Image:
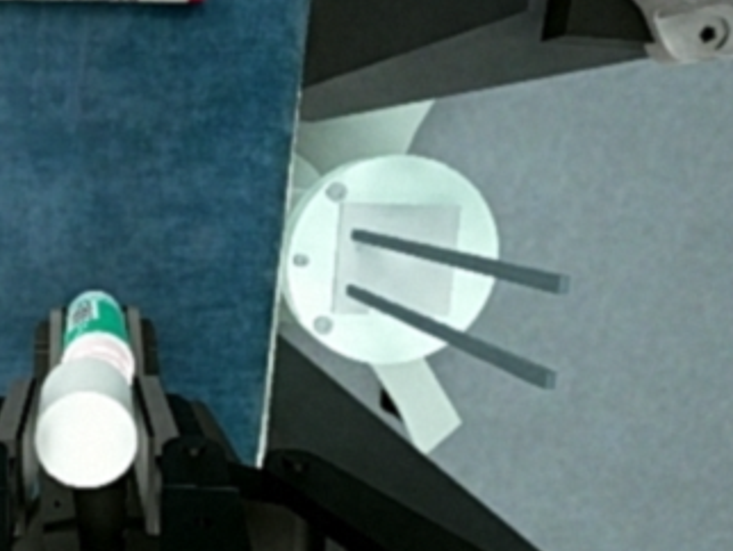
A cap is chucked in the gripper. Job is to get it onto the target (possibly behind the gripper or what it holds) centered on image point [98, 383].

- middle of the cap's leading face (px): (86, 399)
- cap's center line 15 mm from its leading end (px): (86, 424)
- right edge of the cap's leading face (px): (132, 397)
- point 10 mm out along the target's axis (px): (100, 395)
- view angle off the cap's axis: 24.3°
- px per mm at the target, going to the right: 3.0
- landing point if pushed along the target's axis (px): (85, 370)
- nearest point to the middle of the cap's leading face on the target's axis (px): (101, 415)
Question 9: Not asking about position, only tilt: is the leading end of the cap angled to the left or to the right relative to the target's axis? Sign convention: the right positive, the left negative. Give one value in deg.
+1.0
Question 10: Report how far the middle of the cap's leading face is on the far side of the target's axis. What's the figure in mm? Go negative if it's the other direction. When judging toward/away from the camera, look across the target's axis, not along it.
-4.9
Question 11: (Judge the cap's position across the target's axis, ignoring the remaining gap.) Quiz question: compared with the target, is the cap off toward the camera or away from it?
Toward it
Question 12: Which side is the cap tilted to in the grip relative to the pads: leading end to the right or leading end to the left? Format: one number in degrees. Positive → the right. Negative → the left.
+0.2
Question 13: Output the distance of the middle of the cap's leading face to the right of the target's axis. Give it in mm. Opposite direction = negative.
-4.1
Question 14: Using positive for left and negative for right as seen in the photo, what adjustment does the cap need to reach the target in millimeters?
-4.1 mm
